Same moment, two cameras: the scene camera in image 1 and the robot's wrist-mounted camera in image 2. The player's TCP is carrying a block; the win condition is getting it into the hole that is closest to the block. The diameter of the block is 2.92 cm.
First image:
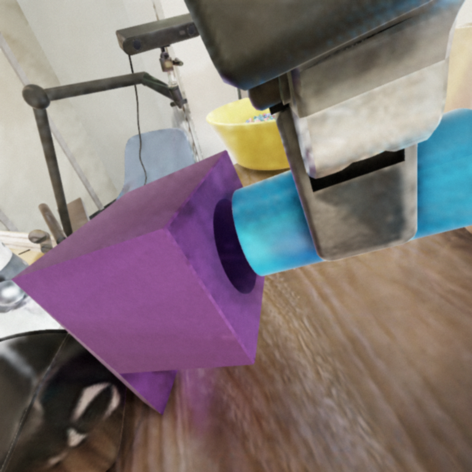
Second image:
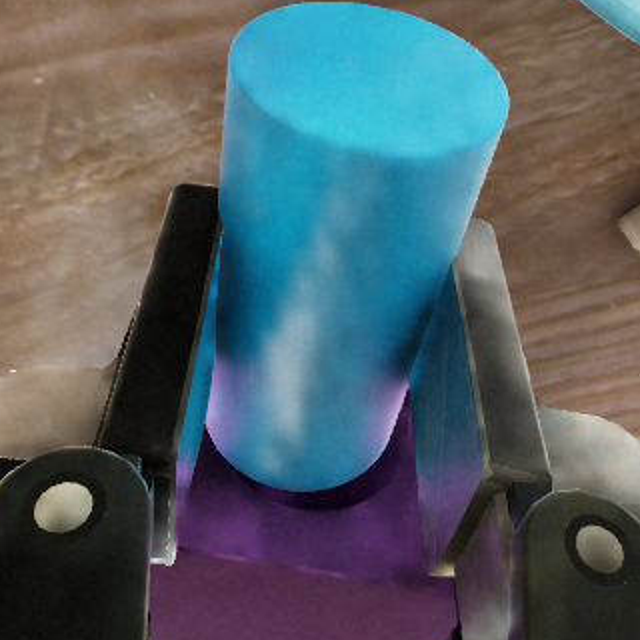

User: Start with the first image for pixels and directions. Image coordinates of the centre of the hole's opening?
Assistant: [238, 245]
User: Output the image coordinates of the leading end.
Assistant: [249, 232]
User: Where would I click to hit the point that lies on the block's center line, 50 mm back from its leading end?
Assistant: [423, 179]
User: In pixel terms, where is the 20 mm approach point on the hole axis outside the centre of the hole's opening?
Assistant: [298, 229]
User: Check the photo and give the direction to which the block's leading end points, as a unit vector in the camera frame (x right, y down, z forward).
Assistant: [-0.91, 0.28, 0.30]
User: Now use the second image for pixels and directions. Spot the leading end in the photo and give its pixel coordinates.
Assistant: [299, 404]
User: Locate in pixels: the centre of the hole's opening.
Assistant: [312, 414]
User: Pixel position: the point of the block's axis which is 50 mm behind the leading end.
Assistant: [356, 142]
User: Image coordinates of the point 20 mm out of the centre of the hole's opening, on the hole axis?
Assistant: [341, 337]
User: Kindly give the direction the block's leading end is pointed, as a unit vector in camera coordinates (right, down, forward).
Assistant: [-0.18, 0.74, 0.64]
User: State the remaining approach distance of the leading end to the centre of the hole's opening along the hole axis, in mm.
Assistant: 4.5 mm
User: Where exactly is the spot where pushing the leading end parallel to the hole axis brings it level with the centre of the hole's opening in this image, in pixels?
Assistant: [294, 420]
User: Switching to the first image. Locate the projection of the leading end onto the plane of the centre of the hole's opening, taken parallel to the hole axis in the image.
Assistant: [237, 236]
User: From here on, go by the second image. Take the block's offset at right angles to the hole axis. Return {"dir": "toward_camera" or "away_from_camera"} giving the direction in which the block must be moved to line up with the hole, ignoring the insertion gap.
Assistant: {"dir": "away_from_camera"}
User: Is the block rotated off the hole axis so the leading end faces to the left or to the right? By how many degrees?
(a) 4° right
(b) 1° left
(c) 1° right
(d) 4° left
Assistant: a
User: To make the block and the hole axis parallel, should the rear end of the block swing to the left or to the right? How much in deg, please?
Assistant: Right, 4°
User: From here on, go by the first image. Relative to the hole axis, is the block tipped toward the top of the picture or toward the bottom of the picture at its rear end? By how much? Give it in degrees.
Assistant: Up, 1°
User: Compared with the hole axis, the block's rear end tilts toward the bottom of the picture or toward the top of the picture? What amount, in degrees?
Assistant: Up, 1°
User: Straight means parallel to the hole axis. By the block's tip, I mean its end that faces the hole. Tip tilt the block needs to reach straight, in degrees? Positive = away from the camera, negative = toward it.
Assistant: +4°
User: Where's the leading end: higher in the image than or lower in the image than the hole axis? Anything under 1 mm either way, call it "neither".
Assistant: Higher
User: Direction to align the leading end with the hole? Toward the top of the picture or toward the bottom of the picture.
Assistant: Down
